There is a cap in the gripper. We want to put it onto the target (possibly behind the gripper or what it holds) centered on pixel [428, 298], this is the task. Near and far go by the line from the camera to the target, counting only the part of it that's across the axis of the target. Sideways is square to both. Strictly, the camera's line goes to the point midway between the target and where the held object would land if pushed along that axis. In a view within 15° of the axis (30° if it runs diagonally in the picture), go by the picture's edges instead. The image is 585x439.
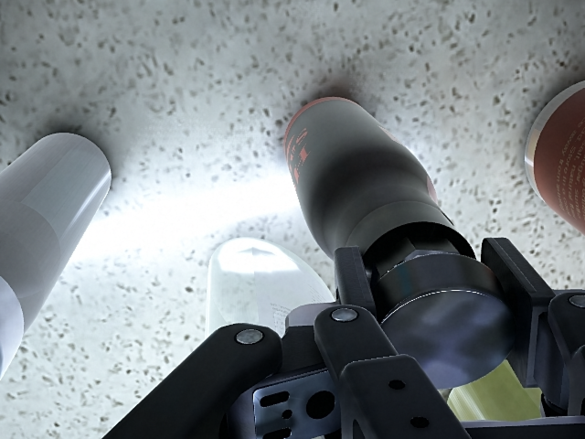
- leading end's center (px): (433, 305)
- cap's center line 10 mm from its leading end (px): (442, 335)
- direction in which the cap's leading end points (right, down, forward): [-0.02, -0.57, 0.82]
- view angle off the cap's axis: 44 degrees
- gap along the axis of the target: 4 mm
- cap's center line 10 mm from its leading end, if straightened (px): (446, 326)
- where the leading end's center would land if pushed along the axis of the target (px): (428, 297)

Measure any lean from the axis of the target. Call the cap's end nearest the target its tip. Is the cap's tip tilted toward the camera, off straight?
Yes.

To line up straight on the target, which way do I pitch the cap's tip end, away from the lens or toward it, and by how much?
Away from the lens, 10°

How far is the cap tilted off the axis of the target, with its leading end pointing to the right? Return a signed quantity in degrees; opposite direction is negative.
11

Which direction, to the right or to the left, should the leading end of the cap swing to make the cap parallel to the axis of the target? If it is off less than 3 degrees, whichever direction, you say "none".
left

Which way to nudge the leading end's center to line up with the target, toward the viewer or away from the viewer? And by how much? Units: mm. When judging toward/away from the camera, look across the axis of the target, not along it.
0 mm
